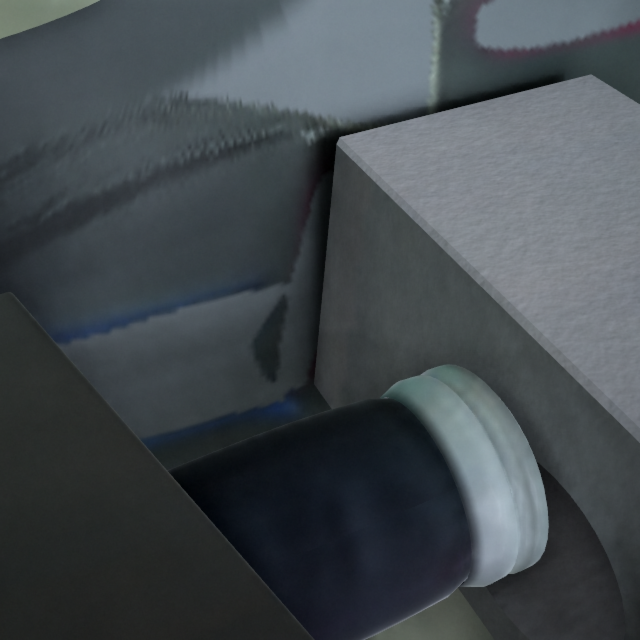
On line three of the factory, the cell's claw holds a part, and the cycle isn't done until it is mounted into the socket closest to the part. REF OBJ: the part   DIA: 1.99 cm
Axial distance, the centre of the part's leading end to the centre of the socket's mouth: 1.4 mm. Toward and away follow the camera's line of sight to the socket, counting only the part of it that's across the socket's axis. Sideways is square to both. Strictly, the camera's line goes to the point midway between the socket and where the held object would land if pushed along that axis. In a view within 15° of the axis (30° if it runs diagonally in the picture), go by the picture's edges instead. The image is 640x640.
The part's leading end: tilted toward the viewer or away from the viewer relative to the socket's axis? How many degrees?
3.0° toward

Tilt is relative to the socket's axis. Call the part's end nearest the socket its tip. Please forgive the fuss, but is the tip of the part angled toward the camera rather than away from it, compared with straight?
Yes

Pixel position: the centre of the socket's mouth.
(525, 551)

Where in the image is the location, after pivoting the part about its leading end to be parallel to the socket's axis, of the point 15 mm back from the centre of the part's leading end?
(348, 529)

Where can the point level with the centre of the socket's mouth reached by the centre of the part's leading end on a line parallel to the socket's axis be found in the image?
(494, 457)

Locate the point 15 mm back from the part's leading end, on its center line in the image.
(341, 520)

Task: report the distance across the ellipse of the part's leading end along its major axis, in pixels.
219

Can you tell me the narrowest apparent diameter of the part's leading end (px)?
96

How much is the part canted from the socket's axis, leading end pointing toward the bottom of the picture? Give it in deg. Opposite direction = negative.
3.8

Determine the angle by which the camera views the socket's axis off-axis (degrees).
60.5

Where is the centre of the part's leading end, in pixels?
(483, 462)

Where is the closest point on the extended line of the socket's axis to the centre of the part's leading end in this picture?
(514, 557)

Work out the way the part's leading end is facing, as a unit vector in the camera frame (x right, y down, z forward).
[0.91, -0.28, 0.32]

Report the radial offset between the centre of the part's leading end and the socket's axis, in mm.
9.7
